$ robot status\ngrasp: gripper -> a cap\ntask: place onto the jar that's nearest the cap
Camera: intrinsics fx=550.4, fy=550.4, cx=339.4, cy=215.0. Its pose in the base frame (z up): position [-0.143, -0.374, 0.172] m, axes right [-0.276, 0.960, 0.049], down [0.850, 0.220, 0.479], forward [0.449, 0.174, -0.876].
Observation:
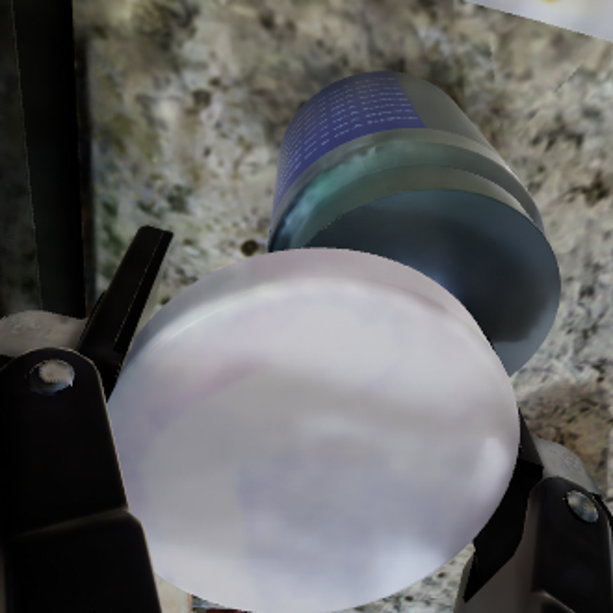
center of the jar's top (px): (419, 315)
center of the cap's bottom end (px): (310, 420)
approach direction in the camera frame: [-0.05, -0.48, 0.88]
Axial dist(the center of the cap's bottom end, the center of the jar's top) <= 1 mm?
no
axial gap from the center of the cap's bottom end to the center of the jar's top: 22.5 mm
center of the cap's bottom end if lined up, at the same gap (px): (442, 398)
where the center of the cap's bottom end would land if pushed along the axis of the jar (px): (310, 334)
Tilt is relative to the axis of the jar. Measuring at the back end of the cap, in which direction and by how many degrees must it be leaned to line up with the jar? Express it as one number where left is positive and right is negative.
+5°
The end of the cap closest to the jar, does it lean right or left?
It leans left.
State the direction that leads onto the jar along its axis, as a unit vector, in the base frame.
[0.00, 0.00, -1.00]
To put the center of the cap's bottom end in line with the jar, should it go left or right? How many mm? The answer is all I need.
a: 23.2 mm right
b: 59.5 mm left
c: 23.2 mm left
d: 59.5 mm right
a
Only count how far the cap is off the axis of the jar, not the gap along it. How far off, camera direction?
1.2 mm too far from the camera.
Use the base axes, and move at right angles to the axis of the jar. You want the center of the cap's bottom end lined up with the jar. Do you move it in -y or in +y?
+y
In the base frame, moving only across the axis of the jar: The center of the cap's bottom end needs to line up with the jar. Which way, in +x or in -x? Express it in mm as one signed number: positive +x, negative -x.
-10.3
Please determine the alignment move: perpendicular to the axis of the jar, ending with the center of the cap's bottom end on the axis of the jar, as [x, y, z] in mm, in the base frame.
[-10.3, 20.8, 0.0]
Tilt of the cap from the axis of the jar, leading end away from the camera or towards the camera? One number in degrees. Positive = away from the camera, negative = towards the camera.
+9
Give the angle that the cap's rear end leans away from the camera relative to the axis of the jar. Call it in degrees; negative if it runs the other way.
-9
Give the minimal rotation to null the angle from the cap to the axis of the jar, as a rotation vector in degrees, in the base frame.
[1, 10, 0]
